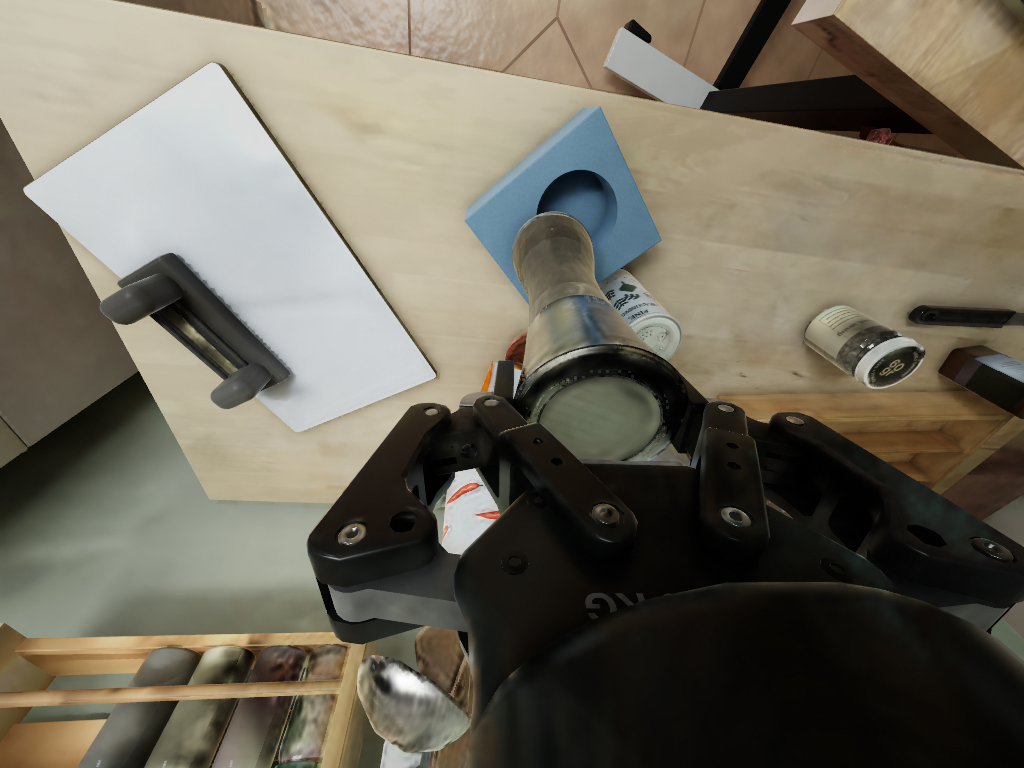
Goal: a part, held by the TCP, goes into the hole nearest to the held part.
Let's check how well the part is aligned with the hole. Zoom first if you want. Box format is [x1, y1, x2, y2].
[430, 70, 800, 440]
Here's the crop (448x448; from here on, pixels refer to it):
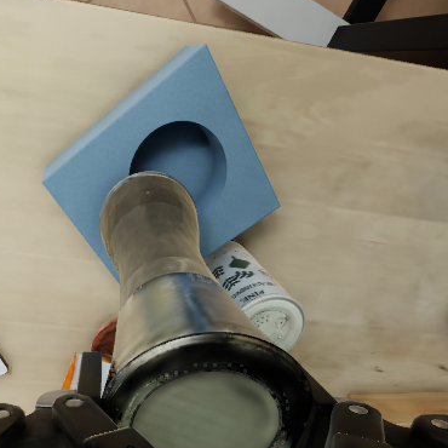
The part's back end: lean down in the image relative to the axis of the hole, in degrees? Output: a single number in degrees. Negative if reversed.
1.3
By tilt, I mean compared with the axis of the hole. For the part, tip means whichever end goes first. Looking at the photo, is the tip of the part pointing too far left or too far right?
It's pointing too far right.
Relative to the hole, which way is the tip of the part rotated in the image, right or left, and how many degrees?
Right, 4.0 degrees
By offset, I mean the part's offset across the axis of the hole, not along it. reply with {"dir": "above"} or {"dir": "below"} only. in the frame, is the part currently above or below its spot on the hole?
{"dir": "below"}
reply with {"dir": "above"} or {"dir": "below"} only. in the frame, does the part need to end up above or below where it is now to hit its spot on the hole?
{"dir": "above"}
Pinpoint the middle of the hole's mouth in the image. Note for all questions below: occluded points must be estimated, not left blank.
(177, 178)
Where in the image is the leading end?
(147, 224)
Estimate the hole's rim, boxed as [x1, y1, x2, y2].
[128, 120, 226, 228]
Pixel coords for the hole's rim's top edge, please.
(183, 120)
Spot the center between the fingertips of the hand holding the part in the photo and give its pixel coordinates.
(181, 372)
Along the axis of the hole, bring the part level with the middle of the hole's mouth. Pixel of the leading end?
(144, 217)
